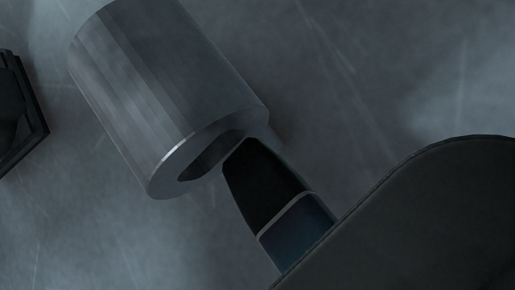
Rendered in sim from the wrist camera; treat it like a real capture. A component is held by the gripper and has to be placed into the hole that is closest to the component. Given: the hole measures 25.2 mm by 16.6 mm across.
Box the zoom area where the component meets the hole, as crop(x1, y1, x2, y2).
crop(90, 30, 330, 270)
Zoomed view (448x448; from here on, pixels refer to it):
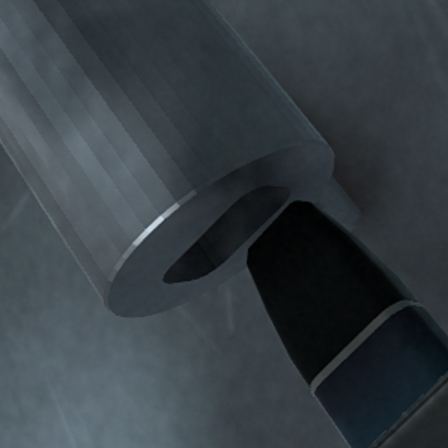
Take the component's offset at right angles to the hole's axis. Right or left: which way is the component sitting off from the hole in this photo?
right
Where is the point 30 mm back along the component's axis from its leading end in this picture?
(378, 363)
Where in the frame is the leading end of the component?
(276, 227)
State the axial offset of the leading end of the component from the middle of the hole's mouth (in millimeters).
2.7 mm
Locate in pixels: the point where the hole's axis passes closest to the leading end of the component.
(237, 248)
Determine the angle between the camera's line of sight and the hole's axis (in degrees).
71 deg
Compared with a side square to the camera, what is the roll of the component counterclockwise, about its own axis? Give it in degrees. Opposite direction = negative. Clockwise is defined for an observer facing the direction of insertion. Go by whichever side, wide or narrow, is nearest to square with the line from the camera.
19
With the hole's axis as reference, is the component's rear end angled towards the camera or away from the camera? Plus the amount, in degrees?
Towards, 13 deg
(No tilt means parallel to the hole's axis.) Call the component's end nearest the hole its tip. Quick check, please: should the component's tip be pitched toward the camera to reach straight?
Yes
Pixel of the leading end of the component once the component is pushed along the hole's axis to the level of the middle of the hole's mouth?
(267, 215)
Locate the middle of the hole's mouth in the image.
(228, 235)
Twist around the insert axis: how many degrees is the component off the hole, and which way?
4°, clockwise
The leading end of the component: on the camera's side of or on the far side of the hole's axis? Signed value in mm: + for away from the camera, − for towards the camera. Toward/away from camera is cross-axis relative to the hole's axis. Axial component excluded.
3.8
